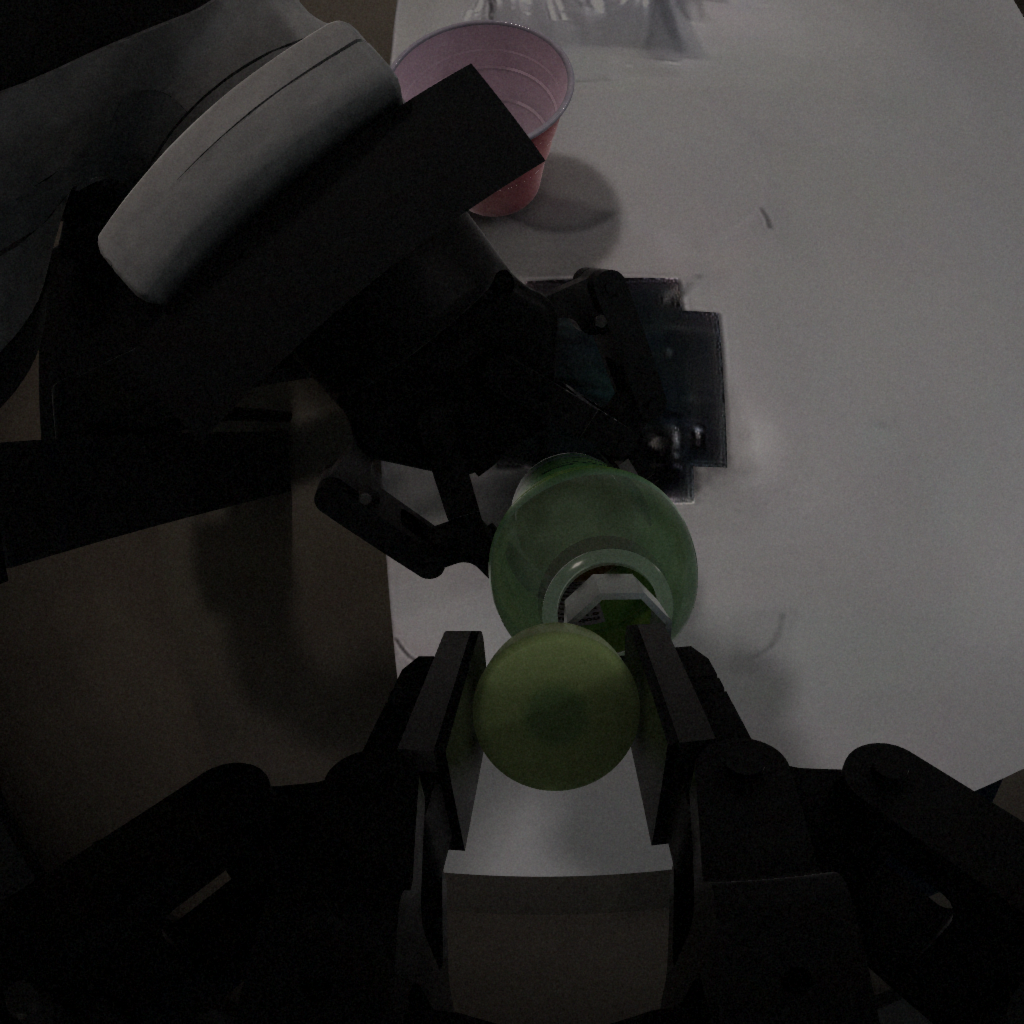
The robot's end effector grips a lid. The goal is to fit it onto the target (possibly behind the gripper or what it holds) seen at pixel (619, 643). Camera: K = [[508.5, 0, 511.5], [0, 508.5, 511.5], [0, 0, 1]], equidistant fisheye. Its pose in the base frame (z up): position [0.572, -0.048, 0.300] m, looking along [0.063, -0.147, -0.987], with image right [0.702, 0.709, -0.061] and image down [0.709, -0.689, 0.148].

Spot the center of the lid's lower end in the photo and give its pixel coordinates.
(555, 693)
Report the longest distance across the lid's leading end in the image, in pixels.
145 px
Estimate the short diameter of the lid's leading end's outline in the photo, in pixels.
138 px
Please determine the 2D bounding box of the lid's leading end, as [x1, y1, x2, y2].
[483, 622, 627, 761]
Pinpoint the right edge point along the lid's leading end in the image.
(627, 679)
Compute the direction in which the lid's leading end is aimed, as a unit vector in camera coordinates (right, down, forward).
[0.08, 0.15, 0.99]
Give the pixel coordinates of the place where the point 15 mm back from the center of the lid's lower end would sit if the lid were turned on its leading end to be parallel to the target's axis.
(557, 734)
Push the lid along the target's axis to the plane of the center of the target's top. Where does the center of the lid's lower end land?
(555, 675)
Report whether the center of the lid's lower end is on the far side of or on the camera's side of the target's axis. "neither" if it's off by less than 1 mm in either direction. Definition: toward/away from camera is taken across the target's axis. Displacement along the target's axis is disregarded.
far side
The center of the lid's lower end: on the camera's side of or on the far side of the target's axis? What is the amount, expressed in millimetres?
far side, 5 mm
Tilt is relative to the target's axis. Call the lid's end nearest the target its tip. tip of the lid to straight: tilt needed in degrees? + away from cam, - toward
-17°
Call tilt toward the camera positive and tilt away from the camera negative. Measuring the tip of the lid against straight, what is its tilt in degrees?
-17°
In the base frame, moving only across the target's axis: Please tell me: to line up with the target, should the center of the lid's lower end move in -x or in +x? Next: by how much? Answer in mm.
+x, 4 mm
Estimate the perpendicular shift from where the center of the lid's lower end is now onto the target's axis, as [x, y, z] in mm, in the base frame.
[3.8, 14.9, 0.0]
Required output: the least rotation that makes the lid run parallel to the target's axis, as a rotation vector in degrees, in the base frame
[11, 13, 0]
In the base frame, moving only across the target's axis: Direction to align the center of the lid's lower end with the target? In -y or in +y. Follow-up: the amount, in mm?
+y, 15 mm
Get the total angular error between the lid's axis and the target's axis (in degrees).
17 degrees
